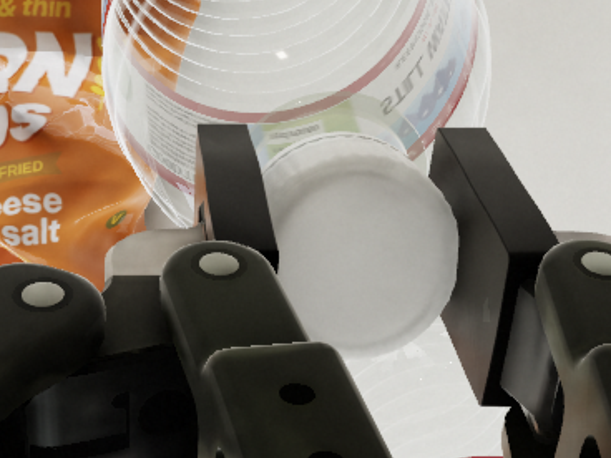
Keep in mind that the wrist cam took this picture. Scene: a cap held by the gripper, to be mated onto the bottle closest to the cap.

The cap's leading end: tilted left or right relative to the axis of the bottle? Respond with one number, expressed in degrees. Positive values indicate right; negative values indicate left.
-5
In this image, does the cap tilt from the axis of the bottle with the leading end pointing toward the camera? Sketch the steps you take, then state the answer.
If it were straight, the cap would be seen about 36° from end-on
It's seen about 18° from end-on
Its back end leans 36 - 18 = 18° toward the camera, so its leading end points away from the camera
Answer: no
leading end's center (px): x=337, y=233
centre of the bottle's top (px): x=328, y=188
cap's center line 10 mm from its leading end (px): x=350, y=253
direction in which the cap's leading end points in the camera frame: [-0.06, -0.35, 0.93]
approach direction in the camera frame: [-0.08, -0.64, 0.76]
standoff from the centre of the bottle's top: 11.7 mm
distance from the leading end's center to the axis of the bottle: 0.4 mm
